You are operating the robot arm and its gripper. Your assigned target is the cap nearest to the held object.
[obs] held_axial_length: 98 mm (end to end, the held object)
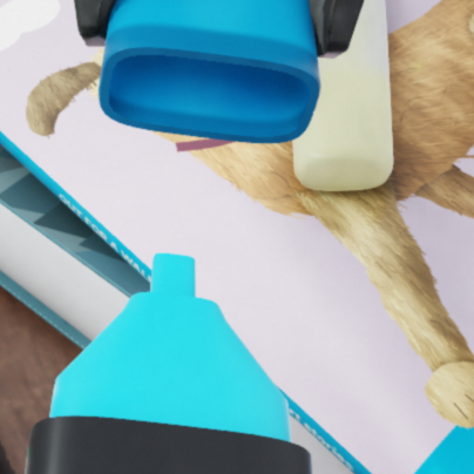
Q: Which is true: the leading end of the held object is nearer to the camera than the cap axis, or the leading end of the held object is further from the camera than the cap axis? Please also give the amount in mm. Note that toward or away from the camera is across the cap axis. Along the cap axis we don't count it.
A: further, 0.5 mm
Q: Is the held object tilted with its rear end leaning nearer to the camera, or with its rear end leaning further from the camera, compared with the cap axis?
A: further
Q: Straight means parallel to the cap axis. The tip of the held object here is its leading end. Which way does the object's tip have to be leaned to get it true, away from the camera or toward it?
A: Away
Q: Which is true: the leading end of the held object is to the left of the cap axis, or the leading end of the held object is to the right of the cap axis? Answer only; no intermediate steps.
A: left
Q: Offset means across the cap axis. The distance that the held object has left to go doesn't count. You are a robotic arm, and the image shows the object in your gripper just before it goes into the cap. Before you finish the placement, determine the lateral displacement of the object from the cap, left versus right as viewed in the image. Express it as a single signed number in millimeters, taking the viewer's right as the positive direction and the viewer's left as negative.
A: -3.4 mm
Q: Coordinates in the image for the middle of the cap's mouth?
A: x=208, y=97
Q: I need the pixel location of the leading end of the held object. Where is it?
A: x=173, y=254
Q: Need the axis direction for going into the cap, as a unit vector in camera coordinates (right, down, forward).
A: [0.07, -0.78, 0.62]
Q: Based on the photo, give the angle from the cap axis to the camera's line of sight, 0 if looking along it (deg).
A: 41.2 degrees
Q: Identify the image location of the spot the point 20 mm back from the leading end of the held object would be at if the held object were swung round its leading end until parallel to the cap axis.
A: x=167, y=407
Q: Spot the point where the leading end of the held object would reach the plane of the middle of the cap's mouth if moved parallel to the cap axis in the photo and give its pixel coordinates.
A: x=180, y=99
